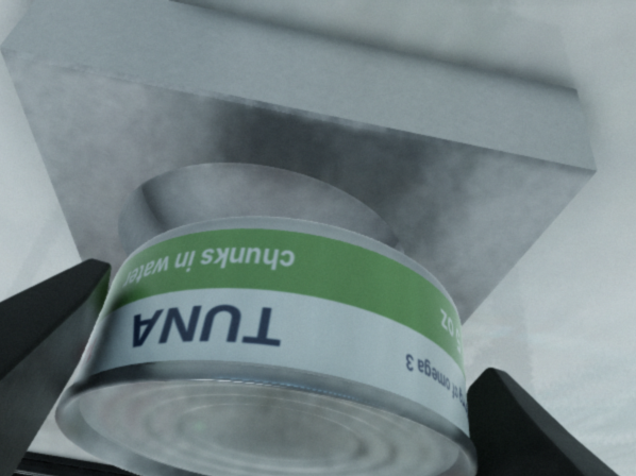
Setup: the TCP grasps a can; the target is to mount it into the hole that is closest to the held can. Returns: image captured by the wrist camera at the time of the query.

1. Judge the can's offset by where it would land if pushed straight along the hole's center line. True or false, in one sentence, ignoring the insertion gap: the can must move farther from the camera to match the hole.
True, it must move farther from the camera.
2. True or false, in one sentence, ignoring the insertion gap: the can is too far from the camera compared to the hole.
False, it is not too far from the camera.
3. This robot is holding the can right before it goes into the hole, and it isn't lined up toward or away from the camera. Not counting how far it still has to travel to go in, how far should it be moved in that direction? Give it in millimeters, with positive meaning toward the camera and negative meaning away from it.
-17.0 mm
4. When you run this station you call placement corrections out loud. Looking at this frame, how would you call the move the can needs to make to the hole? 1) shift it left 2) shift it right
1
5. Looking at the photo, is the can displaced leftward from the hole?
No
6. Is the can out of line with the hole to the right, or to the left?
right
